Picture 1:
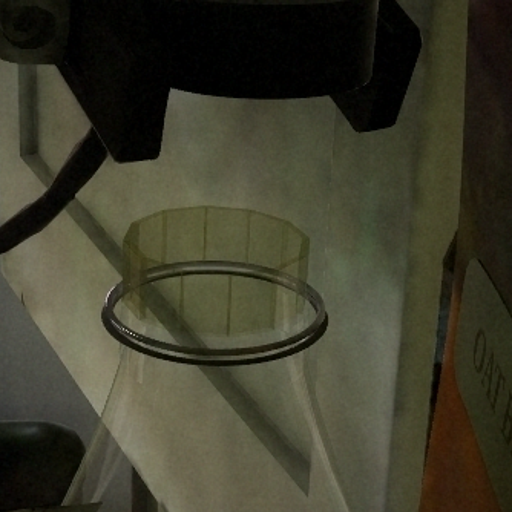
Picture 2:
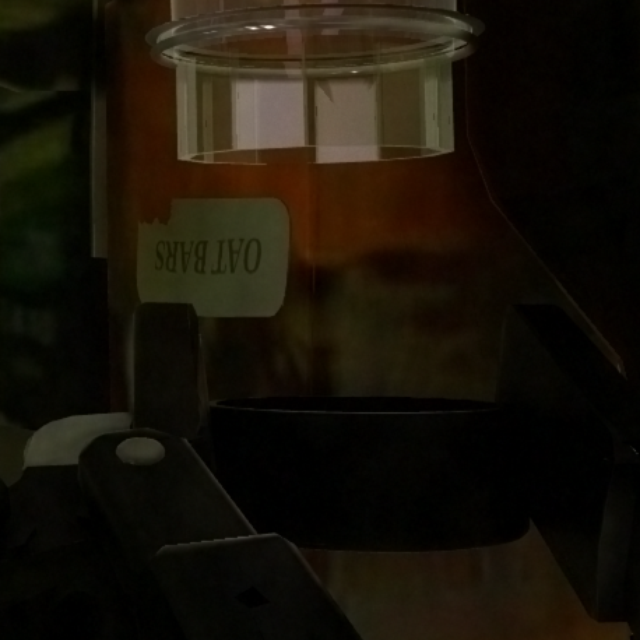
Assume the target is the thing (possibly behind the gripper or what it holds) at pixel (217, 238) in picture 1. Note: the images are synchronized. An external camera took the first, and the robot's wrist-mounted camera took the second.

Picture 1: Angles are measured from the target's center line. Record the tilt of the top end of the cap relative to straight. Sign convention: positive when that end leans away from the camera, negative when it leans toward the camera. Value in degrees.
3.4°

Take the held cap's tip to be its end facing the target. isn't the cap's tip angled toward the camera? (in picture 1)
yes

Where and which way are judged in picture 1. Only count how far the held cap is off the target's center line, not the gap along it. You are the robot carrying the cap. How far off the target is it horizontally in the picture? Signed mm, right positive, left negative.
+6.2 mm

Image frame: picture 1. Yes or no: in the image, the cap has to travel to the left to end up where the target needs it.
Yes
